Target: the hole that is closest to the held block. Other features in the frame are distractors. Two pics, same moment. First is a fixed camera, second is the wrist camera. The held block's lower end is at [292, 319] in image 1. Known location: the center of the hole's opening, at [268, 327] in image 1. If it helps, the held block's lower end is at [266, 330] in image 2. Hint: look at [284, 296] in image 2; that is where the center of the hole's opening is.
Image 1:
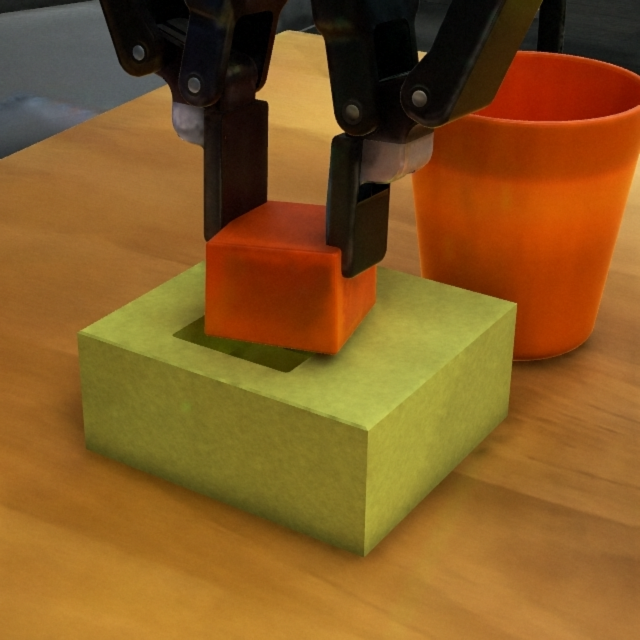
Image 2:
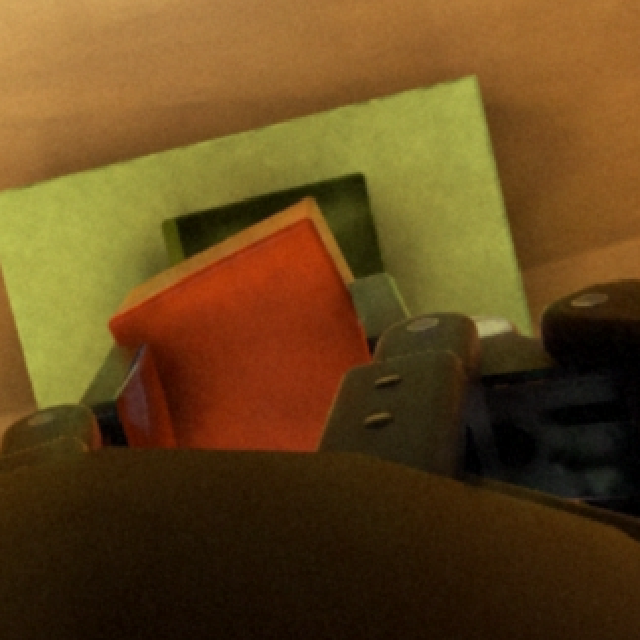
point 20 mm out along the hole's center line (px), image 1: [267, 260]
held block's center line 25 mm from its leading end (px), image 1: [292, 234]
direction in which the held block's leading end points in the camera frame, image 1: [-0.01, 0.91, 0.41]
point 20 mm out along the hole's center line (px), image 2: [278, 316]
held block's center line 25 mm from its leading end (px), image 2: [261, 366]
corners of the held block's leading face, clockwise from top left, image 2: [128, 289], [312, 194], [404, 372], [222, 461]
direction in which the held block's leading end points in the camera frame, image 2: [0.05, -0.15, 0.99]
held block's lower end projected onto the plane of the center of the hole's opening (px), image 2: [266, 329]
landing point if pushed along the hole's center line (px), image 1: [292, 324]
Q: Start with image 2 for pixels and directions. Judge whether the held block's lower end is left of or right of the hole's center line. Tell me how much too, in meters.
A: left, 0.0032 m
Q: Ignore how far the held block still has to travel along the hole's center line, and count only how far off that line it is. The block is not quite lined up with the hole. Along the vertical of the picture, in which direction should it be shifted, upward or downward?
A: Upward
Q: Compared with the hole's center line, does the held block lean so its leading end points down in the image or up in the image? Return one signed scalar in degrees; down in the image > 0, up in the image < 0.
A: -2
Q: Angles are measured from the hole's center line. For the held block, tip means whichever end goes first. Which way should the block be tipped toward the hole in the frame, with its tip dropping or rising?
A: dropping
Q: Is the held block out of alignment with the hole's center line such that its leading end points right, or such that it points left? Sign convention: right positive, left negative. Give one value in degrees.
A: -2
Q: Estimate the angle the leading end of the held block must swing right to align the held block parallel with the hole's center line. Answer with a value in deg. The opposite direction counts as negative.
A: 2
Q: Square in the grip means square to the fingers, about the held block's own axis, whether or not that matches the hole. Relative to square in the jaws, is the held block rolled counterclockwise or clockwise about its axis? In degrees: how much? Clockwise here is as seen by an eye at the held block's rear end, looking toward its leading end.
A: counterclockwise, 13°
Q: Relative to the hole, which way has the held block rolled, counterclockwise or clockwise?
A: counterclockwise
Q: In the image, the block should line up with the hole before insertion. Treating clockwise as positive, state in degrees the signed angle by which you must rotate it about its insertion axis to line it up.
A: +14°
